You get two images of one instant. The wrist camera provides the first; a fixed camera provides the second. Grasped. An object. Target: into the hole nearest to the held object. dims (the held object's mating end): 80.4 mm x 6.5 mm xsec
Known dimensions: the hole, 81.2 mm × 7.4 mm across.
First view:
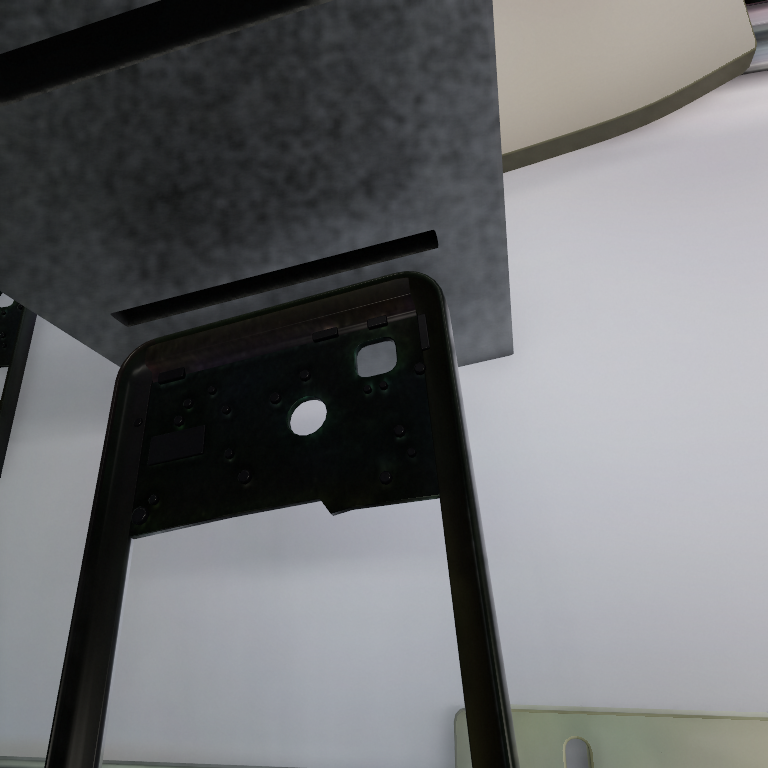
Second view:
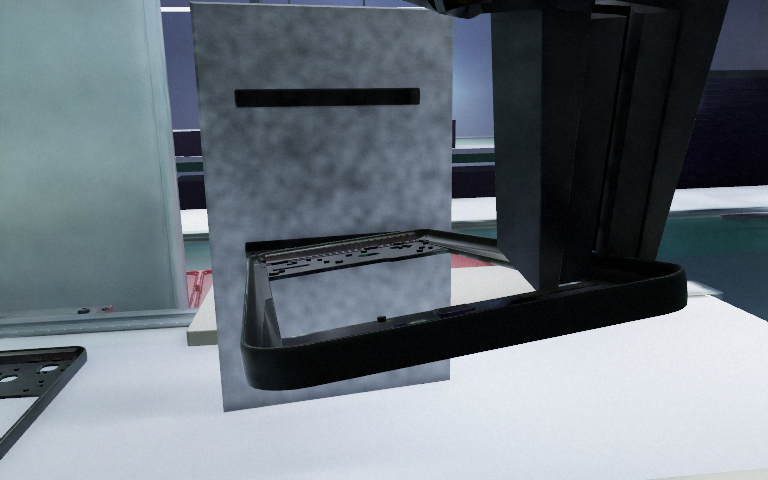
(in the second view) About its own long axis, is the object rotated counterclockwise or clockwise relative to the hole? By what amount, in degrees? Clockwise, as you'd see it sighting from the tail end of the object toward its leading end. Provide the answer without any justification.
5° counterclockwise
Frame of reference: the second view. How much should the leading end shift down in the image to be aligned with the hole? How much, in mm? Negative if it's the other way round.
0.0
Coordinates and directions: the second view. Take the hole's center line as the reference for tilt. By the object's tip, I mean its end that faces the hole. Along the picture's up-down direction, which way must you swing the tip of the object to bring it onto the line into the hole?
Upward
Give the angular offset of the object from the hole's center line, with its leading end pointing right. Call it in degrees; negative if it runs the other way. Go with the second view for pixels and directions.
+3
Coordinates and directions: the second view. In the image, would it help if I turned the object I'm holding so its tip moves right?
No
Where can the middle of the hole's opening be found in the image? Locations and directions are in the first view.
[271, 281]
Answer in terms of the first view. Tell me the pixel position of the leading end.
[274, 313]
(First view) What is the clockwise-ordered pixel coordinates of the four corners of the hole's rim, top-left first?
[109, 313], [435, 229], [439, 247], [127, 327]
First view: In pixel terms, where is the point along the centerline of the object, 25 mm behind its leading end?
[272, 407]
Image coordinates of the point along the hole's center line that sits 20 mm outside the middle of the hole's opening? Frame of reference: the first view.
[278, 355]
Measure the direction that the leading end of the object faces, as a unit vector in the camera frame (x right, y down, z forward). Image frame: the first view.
[-0.07, -0.85, 0.52]
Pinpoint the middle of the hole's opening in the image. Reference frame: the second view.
[336, 243]
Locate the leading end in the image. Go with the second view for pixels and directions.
[340, 247]
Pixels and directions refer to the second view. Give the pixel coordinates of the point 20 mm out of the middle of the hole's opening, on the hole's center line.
[345, 253]
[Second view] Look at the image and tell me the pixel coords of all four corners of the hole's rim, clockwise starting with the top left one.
[244, 242], [420, 229], [420, 244], [246, 258]
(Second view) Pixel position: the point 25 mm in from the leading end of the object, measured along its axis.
[349, 252]
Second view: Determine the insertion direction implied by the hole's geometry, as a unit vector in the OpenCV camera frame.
[-0.27, -0.20, 0.94]
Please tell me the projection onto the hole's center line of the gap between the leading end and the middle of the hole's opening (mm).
9.0
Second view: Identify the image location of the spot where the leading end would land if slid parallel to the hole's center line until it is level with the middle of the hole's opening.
[336, 243]
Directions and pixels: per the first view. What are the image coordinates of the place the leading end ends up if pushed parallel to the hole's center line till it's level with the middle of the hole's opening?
[271, 281]
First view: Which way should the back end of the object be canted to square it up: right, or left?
It should be canted right.
